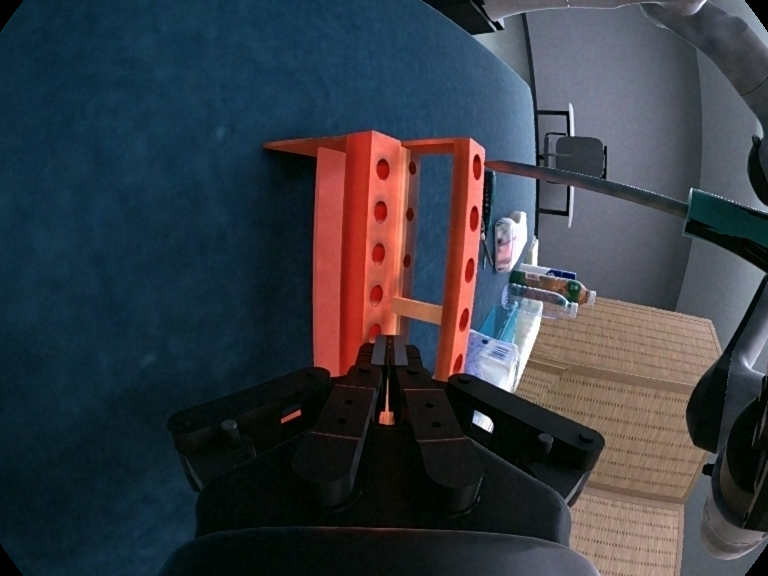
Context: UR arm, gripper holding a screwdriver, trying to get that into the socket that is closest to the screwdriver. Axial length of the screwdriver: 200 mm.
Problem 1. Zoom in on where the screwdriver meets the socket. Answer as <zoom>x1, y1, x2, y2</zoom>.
<zoom>440, 130, 540, 230</zoom>
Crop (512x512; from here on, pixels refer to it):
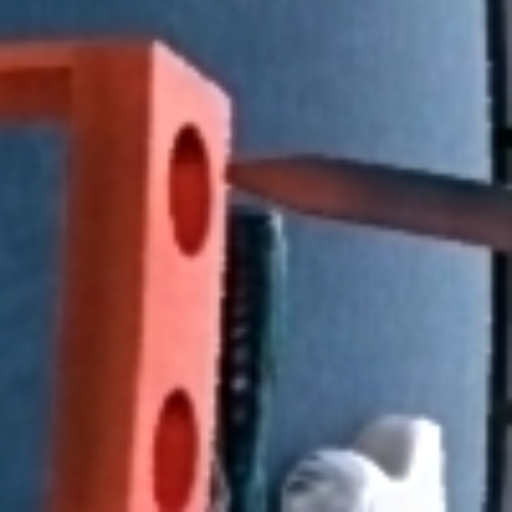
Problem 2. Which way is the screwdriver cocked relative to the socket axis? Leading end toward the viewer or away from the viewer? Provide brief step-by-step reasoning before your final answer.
If it were straight, the screwdriver would be seen about 72° from end-on
It's seen about 59° from end-on
Its tail end leans 72 - 59 = 13° toward the viewer, so its leading end points away from the viewer
Answer: away
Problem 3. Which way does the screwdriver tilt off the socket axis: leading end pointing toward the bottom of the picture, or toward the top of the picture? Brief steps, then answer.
Leading end at (228, 173)
20 mm back along its center line: (419, 202)
If it were straight, that would be at (436, 181)
The difference has a component of 22.5 px toward the bottom of the picture
At about 11.12 px/mm, that's 22.5 / 11.12 = 2.0 mm
Its tail end leans asin(2.0 / 20) = 6° that way, so its leading end points toward the top of the picture
Answer: up
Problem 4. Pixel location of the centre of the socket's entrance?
(191, 191)
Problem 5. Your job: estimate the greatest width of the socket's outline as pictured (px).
131 px
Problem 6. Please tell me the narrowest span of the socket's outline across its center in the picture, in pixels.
43 px
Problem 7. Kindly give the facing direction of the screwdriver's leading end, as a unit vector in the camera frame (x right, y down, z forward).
[-0.66, -0.34, 0.68]
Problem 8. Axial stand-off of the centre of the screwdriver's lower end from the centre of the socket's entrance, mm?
2.7 mm
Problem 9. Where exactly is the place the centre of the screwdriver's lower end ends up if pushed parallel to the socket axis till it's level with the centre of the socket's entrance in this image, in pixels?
(200, 173)
